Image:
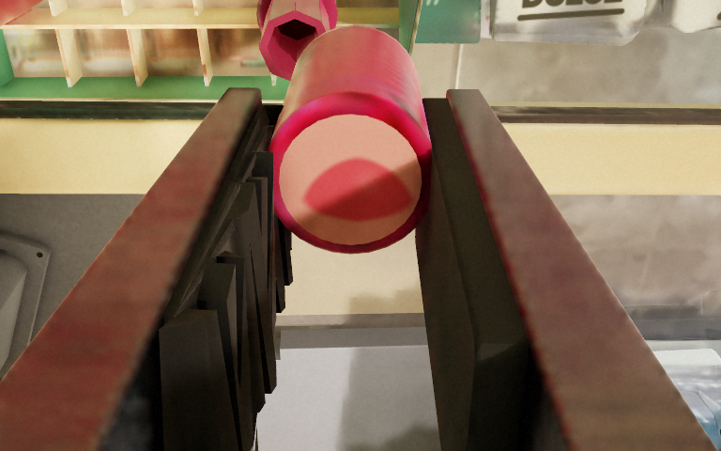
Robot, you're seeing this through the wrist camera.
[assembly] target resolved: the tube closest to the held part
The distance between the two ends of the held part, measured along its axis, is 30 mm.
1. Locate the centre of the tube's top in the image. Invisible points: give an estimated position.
(295, 47)
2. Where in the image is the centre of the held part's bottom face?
(355, 88)
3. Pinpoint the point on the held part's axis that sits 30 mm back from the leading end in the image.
(350, 181)
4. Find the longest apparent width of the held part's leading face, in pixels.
127 px
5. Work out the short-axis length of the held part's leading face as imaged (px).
123 px
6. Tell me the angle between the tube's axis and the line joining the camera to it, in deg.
14°
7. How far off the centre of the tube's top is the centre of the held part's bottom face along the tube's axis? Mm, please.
Unclear from nearly end-on: about 30 to 44 mm. A look from the side would settle it.
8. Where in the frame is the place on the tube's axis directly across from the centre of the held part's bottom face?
(293, 110)
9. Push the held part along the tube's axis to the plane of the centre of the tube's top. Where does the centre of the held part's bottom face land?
(343, 30)
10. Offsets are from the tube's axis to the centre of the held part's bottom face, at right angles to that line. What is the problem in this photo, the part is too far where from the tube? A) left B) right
B
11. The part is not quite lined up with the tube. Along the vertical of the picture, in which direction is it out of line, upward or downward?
Upward
